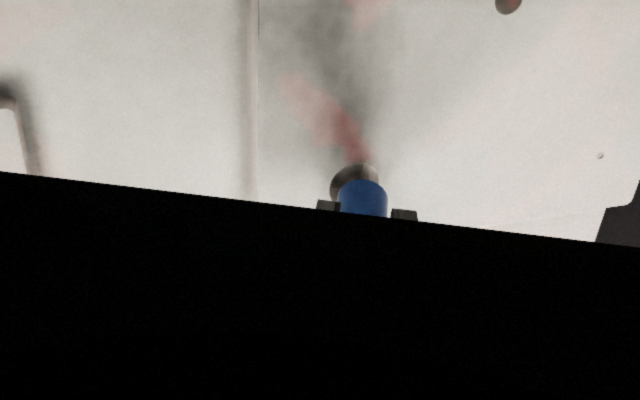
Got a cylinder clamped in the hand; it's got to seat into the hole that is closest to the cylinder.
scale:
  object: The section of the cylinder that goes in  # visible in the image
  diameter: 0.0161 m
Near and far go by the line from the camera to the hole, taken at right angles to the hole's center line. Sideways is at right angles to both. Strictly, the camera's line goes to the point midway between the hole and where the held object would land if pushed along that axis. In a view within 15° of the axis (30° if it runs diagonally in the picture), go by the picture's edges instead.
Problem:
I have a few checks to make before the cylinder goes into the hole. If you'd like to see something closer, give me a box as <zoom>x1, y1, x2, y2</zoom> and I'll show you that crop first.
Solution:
<zoom>280, 120, 390, 230</zoom>
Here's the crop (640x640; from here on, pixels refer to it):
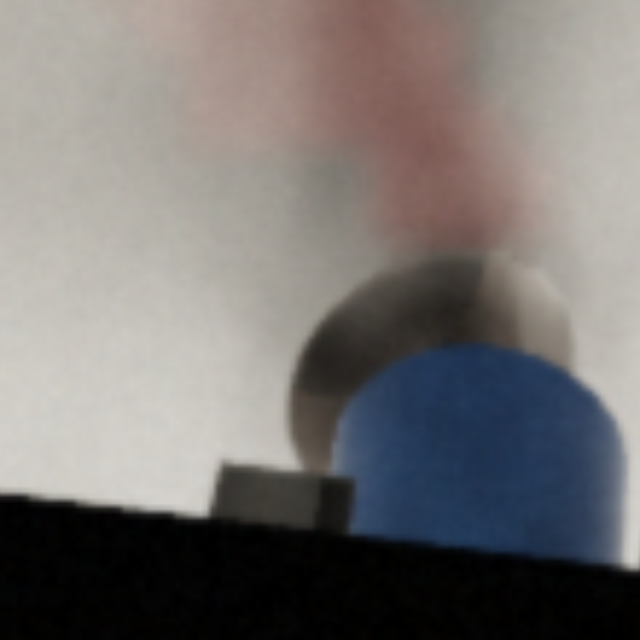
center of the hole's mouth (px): [434, 386]
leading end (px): [481, 455]
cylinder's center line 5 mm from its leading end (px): [476, 516]
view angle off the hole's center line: 37.5 deg
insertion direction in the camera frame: [-0.31, -0.52, 0.80]
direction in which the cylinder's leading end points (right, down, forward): [0.11, -0.64, 0.76]
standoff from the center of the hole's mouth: 7 mm
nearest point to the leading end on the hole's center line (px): [479, 450]
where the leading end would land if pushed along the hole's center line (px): [436, 391]
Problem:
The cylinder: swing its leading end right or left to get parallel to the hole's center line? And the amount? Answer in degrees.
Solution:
left, 24.2 deg
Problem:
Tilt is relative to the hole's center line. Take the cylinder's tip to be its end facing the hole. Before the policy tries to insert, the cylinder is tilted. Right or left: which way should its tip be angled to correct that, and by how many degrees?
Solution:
Left, 24.2 degrees
